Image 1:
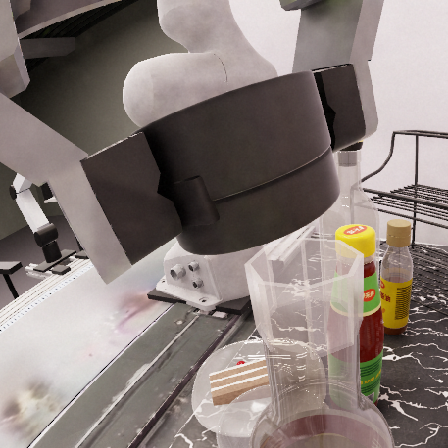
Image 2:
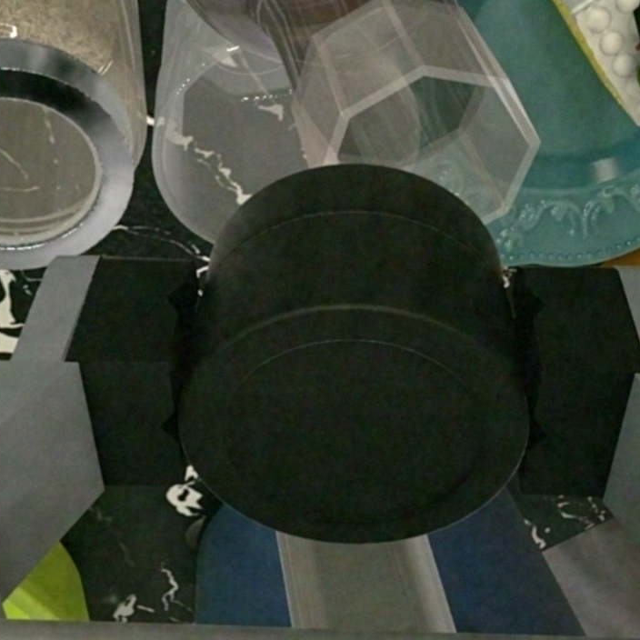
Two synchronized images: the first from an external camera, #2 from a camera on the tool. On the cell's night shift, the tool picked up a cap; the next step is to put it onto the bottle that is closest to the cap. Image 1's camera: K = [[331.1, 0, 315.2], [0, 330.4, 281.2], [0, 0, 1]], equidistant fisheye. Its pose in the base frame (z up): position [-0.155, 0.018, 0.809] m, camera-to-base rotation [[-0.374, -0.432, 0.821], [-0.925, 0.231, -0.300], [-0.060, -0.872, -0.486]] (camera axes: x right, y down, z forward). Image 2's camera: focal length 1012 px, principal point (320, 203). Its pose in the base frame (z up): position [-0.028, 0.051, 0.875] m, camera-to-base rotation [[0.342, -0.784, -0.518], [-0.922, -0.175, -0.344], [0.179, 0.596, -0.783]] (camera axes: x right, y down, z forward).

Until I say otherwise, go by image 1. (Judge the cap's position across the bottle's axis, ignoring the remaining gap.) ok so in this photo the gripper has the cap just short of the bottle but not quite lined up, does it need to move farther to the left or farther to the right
farther to the right

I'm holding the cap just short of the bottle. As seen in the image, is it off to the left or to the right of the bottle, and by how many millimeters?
To the left, 8.8 mm

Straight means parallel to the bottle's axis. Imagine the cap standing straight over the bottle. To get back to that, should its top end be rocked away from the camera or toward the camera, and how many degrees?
Away from the camera, 5 degrees.

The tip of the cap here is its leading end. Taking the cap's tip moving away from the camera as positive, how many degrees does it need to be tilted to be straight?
-5°

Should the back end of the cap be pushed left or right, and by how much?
Right, 11°

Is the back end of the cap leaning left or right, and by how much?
Left, 11°

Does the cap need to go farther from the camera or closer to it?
Farther from the camera, by 10.2 mm.

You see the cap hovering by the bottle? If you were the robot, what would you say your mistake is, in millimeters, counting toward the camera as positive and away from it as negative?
+10.2 mm
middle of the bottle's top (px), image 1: (303, 259)
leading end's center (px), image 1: (257, 209)
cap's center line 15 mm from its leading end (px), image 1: (232, 137)
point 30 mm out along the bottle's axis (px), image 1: (293, 134)
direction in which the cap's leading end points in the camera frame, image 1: [0.24, 0.79, 0.57]
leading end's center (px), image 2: (354, 283)
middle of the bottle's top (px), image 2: (428, 165)
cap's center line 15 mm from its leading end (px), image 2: (353, 377)
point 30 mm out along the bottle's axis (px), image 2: (505, 329)
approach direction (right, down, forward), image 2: [-0.18, -0.60, 0.78]
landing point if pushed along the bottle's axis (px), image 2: (327, 196)
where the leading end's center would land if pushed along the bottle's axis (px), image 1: (268, 283)
